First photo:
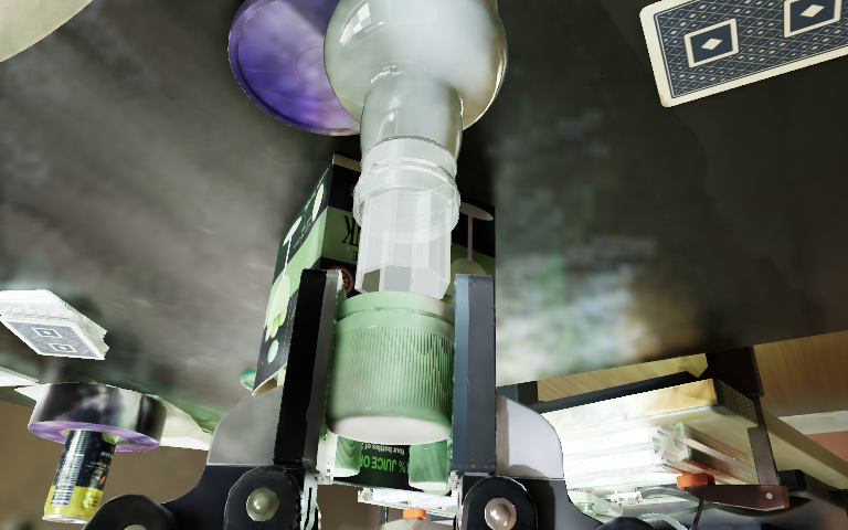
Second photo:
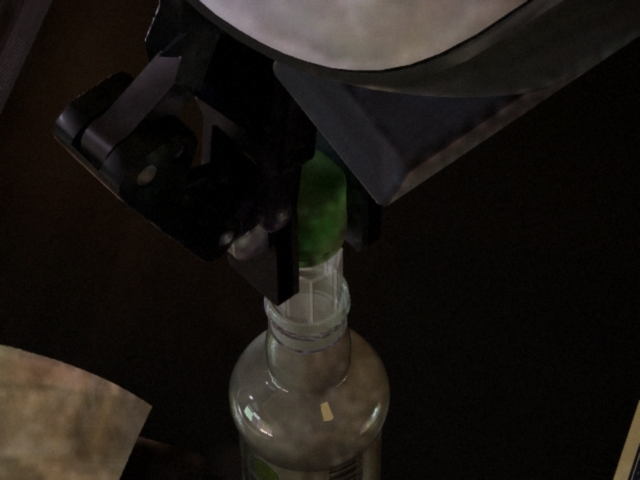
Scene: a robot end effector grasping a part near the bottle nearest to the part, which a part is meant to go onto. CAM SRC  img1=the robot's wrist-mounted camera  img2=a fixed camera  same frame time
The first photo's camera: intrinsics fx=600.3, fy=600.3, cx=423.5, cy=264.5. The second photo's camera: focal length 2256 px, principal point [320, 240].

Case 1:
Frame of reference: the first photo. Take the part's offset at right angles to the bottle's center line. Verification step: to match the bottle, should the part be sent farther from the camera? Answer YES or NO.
YES
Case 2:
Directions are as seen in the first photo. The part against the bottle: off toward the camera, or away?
toward the camera
